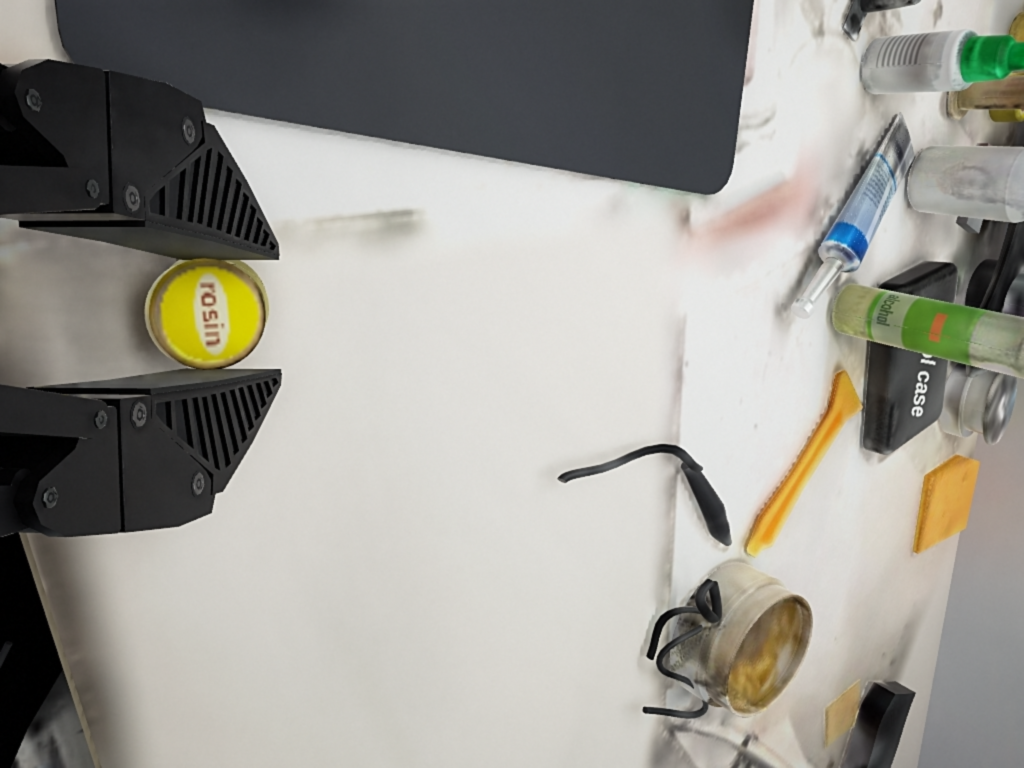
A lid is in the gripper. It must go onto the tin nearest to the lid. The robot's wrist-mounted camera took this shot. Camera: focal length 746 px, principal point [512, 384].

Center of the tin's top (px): [222, 309]
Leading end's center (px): [204, 314]
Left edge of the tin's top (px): [172, 315]
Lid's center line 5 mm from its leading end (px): [208, 314]
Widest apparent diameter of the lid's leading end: 115 px
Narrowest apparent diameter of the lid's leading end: 108 px
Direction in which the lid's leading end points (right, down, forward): [-0.57, -0.06, 0.82]
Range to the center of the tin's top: 23.0 cm
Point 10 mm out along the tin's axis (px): [232, 315]
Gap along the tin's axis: 5 mm
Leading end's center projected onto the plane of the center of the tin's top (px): [199, 311]
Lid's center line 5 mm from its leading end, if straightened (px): [208, 318]
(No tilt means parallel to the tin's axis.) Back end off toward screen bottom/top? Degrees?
Toward screen top, 11°
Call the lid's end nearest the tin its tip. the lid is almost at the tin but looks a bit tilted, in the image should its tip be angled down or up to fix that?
its tip should be angled up.
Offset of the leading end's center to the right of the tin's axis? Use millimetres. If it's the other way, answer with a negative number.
-6
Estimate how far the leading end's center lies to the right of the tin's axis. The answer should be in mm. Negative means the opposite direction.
-6
